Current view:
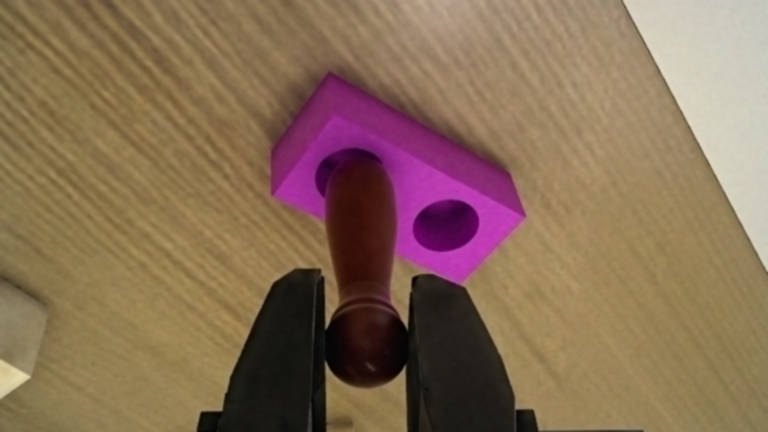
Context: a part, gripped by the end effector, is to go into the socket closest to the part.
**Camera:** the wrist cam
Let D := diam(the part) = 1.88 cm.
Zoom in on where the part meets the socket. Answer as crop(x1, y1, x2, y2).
crop(200, 110, 480, 390)
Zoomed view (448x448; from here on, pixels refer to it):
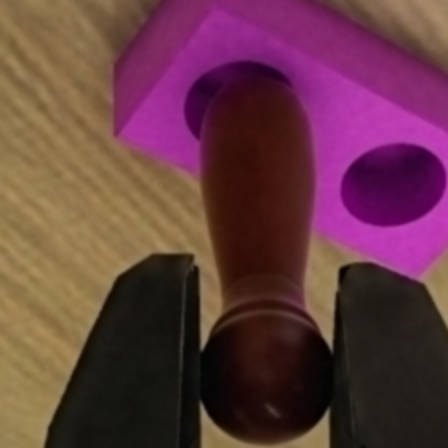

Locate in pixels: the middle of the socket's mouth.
(241, 108)

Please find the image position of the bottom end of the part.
(255, 115)

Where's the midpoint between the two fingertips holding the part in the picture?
(265, 319)

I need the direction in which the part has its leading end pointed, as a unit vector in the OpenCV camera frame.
[-0.05, -0.57, 0.82]

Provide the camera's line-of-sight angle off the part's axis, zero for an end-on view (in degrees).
33 degrees

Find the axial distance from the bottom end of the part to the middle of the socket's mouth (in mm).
2.0 mm

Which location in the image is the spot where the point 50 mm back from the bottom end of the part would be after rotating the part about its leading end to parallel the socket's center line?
(286, 325)

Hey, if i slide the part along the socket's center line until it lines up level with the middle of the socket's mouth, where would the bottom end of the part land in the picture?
(254, 108)

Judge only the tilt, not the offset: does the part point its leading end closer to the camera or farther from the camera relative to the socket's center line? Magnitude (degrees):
farther, 4 degrees

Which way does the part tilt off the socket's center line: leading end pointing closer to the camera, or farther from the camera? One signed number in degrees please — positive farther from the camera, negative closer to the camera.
4

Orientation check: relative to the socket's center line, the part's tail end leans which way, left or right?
left

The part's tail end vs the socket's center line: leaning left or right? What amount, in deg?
left, 3 degrees

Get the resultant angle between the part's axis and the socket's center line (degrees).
5 degrees

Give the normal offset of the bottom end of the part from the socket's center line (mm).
2.3 mm
